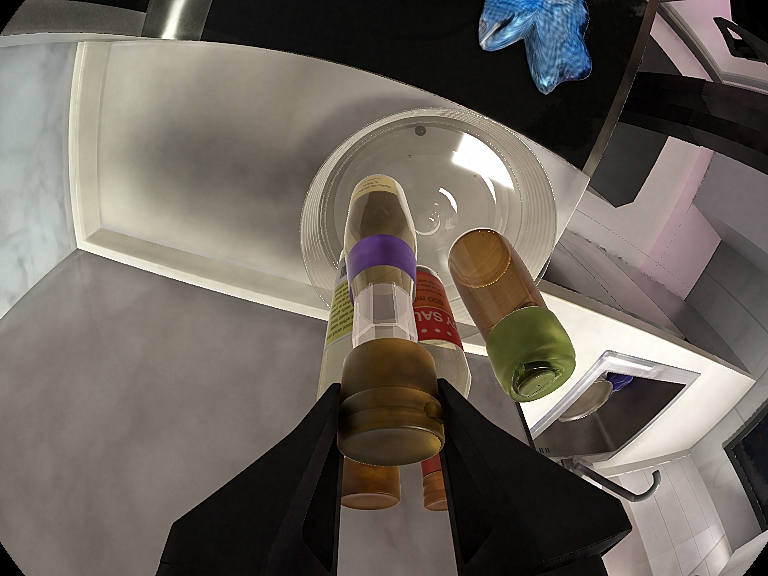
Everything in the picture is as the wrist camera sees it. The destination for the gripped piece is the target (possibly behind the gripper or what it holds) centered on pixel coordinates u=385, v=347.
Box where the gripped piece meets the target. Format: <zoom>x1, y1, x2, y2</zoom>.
<zoom>260, 250, 500, 490</zoom>
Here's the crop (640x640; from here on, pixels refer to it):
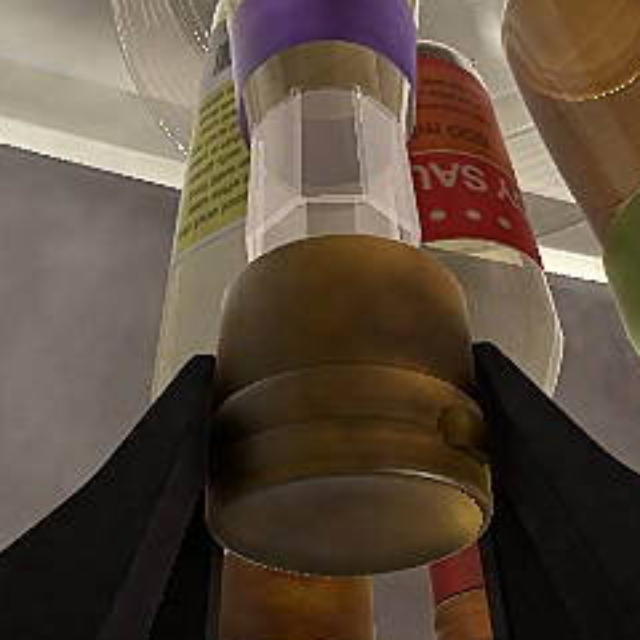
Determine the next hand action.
Swing the gripped piece's back end 4° to the near side, pivoting on its leading end. Move the gripped piece 1 mm left and 4 mm to the far side. Then guide it straight on.
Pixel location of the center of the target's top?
(333, 260)
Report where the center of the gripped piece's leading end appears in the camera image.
(343, 313)
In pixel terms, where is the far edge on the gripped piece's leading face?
(346, 380)
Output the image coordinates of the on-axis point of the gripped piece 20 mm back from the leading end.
(346, 437)
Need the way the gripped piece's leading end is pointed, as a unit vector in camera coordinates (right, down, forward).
[-0.01, -0.61, 0.79]
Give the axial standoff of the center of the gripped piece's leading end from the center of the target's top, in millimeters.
15
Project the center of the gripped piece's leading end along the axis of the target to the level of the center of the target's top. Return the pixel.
(339, 240)
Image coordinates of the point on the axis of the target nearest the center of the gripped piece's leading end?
(337, 333)
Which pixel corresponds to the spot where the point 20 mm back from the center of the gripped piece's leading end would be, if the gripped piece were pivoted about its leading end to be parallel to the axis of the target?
(349, 432)
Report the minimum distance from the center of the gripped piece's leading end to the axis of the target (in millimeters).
4
